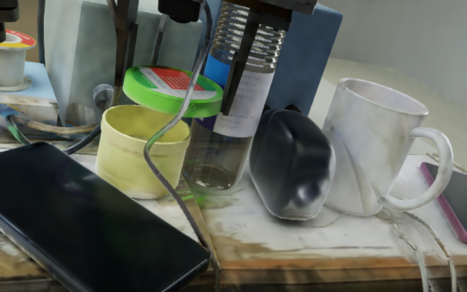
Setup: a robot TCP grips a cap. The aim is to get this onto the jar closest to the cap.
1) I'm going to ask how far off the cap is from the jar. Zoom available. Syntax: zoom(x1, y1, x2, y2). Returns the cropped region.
zoom(90, 0, 330, 240)
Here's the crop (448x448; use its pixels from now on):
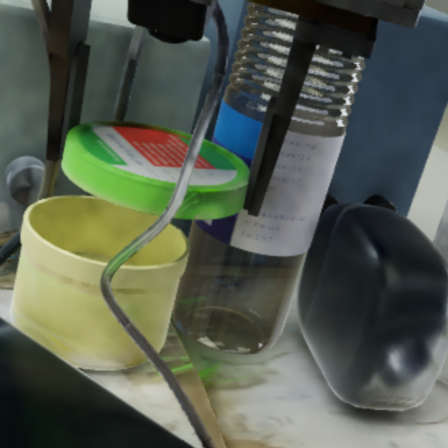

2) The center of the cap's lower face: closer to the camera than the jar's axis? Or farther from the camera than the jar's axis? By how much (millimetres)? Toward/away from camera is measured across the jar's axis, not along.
2.3 mm farther

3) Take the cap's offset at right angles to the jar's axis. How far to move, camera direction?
2.3 mm toward the camera.

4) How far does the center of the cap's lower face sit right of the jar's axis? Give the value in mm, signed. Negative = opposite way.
13.3

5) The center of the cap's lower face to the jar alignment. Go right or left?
left

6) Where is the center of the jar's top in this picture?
[109, 229]

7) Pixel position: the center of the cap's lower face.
[155, 181]

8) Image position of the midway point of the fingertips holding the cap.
[157, 178]

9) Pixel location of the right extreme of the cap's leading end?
[245, 201]

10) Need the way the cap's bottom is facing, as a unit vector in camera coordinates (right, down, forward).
[-0.25, 0.88, 0.40]

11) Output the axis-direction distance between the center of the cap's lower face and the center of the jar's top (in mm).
22.9

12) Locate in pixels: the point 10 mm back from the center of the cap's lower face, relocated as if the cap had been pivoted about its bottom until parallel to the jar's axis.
[160, 157]

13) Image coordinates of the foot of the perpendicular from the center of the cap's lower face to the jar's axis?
[120, 175]

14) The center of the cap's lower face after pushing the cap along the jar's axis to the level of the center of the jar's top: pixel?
[143, 234]

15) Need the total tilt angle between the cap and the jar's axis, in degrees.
1
